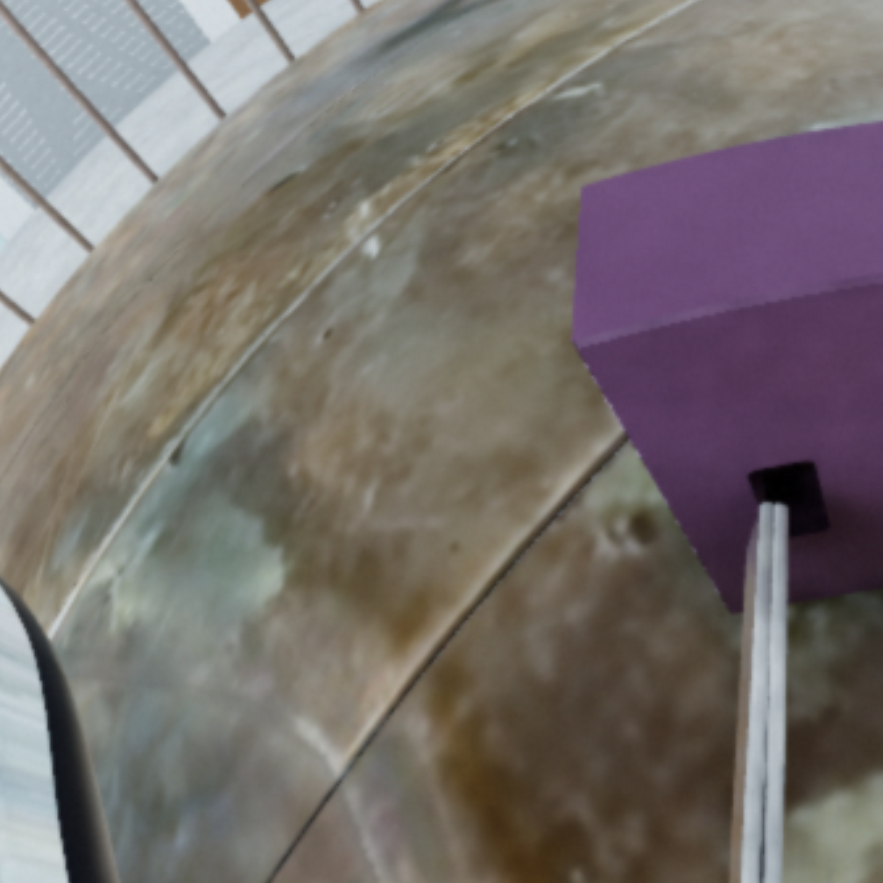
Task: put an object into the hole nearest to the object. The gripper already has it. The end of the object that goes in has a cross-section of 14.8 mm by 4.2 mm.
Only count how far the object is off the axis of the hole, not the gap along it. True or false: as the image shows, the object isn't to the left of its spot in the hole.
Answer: False
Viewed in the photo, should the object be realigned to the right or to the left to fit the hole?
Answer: Right
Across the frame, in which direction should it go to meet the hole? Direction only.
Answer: right
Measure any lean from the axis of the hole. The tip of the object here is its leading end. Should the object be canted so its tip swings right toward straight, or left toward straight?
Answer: Left
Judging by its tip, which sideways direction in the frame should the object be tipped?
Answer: Left
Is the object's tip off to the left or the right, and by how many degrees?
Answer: The right, 8.0°
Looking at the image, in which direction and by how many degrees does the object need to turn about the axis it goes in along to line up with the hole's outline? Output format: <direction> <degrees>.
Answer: counterclockwise 19.2
